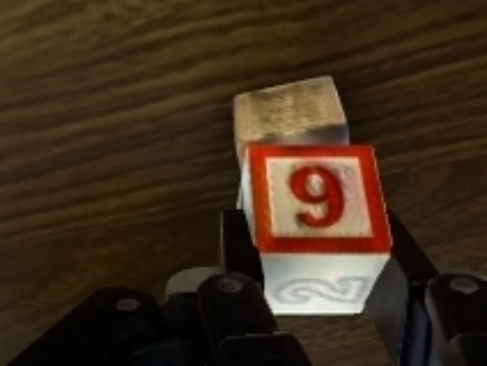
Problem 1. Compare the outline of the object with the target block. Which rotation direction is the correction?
Counterclockwise
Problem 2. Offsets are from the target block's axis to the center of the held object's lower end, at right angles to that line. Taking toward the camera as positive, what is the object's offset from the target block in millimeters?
4.2 mm
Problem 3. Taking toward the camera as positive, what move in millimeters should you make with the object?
-4.2 mm
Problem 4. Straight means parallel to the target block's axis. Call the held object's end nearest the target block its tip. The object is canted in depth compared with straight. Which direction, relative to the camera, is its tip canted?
Toward the camera
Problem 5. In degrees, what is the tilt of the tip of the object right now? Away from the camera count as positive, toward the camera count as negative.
-21°
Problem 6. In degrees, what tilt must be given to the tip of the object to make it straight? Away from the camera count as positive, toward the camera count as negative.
+21°
